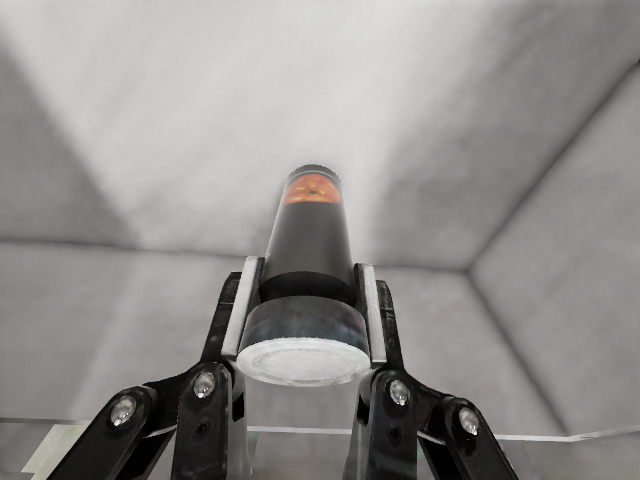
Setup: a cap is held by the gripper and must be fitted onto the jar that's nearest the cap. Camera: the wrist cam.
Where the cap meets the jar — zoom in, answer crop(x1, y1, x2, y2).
crop(220, 210, 410, 400)
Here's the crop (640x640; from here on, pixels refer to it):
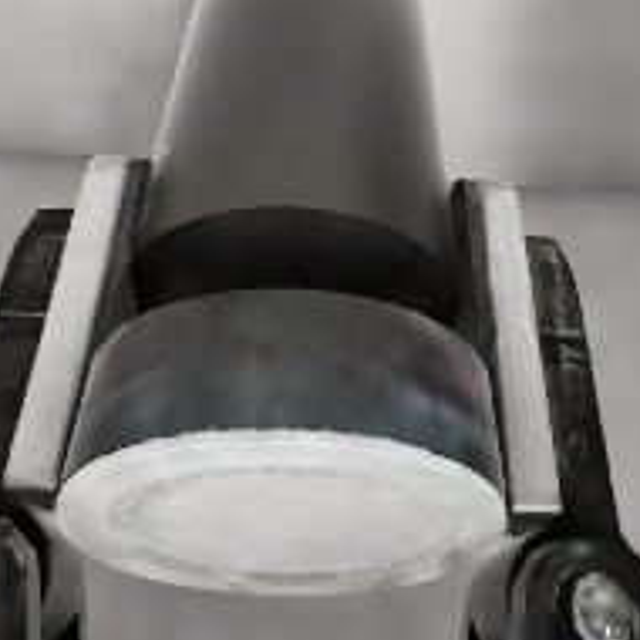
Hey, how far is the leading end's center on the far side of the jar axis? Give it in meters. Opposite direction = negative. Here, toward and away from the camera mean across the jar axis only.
-0.0034
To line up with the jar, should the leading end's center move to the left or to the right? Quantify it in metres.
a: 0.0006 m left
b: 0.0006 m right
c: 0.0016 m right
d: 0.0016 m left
a
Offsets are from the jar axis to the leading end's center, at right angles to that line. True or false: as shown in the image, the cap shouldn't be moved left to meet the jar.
False
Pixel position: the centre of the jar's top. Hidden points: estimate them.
[290, 317]
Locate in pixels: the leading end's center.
[290, 397]
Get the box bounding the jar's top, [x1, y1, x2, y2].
[116, 207, 462, 399]
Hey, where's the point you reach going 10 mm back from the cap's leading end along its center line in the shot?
[285, 502]
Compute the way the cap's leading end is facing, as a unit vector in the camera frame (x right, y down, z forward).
[0.00, -0.68, 0.73]
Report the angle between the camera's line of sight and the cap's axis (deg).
65
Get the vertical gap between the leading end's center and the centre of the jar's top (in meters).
0.0113
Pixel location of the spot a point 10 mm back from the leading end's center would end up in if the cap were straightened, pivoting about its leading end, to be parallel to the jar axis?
[284, 501]
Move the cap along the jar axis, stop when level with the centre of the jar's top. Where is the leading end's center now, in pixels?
[296, 302]
